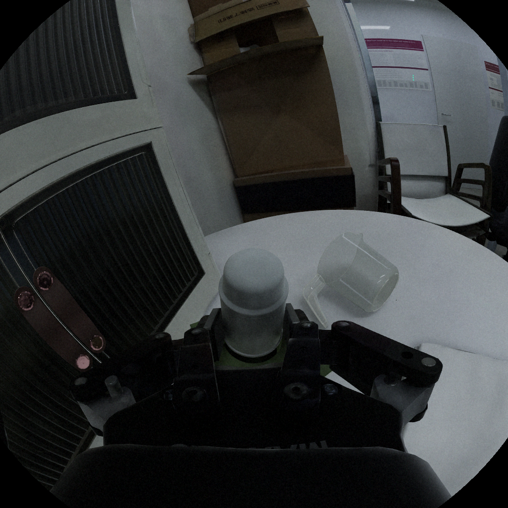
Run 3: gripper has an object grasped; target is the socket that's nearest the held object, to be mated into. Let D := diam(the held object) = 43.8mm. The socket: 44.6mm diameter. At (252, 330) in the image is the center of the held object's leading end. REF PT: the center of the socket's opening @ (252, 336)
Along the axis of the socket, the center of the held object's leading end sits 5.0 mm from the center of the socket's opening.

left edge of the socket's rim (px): (223, 331)
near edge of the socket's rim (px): (248, 362)
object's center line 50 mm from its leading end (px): (254, 290)
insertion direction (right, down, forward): [-0.09, 0.79, 0.61]
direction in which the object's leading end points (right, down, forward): [-0.03, 0.73, 0.69]
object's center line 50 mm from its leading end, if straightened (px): (260, 283)
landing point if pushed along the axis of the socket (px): (252, 333)
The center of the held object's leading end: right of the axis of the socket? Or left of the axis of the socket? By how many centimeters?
left, 0.06 cm
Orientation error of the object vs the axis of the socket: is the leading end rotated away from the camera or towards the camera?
away
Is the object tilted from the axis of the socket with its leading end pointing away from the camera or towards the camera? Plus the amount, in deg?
away, 6°
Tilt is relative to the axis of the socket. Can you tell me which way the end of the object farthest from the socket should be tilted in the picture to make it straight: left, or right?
Right
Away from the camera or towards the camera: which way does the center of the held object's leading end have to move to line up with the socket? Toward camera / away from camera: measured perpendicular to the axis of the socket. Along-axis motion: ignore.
towards
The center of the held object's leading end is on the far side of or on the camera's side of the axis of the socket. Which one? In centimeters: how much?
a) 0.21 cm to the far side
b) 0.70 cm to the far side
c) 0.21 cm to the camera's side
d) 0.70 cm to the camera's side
a
